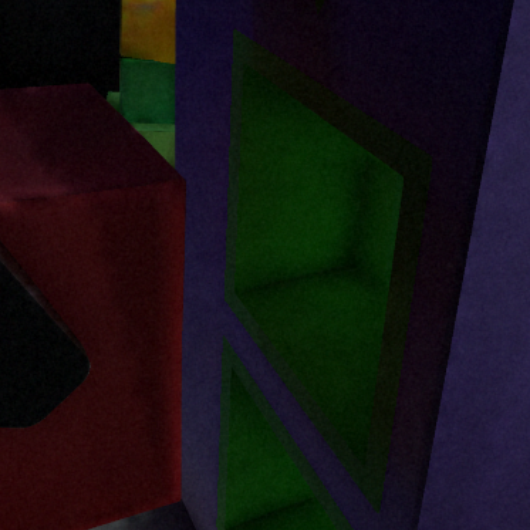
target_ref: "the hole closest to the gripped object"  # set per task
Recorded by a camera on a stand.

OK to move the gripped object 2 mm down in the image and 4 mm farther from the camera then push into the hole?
Not yet. That move goes the wrong way. Turn the gripped object 5° clockwise, as seen from its back end. Move the gripped object 2 mm down in the image and 4 mm closer to the camera. Then push it straight in.
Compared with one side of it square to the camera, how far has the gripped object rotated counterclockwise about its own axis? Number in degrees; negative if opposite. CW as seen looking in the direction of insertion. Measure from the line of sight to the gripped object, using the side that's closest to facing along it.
-30
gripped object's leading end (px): (132, 269)
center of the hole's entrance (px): (299, 248)
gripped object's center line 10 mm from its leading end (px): (70, 280)
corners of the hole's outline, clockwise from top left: (243, 62), (404, 176), (364, 467), (234, 292)
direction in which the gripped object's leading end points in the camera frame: [0.91, -0.10, 0.40]
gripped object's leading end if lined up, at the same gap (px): (140, 283)
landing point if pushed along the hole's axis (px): (287, 236)
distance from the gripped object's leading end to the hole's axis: 4 mm
